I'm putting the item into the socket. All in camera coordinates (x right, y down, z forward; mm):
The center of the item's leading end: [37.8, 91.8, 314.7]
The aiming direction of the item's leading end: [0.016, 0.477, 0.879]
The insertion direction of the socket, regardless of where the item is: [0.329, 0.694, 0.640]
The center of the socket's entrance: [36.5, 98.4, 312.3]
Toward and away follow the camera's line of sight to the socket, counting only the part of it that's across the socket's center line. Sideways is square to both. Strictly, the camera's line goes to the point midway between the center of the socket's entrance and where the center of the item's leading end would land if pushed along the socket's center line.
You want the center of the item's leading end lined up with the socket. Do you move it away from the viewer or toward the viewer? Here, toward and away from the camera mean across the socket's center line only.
Toward
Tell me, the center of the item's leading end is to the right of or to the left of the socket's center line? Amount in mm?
4.3 mm right
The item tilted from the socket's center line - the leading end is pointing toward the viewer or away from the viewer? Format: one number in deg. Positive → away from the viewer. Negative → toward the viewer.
24.1
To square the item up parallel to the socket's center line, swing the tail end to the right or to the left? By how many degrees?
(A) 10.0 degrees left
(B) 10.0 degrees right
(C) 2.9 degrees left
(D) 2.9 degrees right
A
